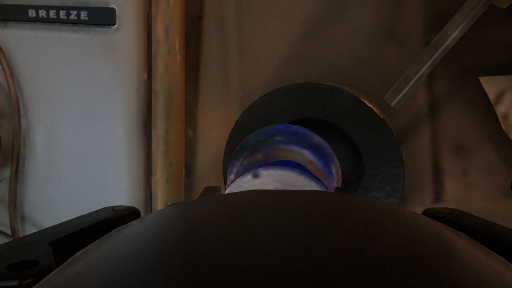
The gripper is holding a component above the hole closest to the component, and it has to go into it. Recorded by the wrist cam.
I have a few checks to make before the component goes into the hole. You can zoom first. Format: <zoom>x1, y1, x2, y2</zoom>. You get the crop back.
<zoom>170, 40, 390, 260</zoom>
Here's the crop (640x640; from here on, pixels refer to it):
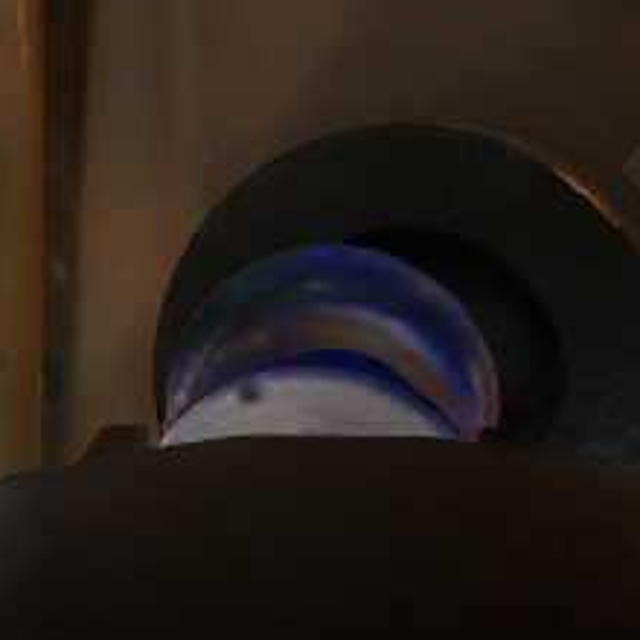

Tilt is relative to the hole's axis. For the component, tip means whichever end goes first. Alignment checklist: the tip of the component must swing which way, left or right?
right

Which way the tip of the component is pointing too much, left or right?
It points too much to the left.

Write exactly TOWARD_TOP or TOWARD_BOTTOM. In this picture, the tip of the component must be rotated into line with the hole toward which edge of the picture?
TOWARD_BOTTOM
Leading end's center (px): [324, 414]
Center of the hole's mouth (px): [399, 392]
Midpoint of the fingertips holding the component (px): [312, 491]
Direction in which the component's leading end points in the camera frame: [0.07, -0.26, 0.96]
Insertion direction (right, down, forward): [0.30, -0.15, 0.94]
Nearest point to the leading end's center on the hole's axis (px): [380, 417]
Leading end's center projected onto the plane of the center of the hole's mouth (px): [348, 390]
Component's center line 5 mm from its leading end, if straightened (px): [317, 422]
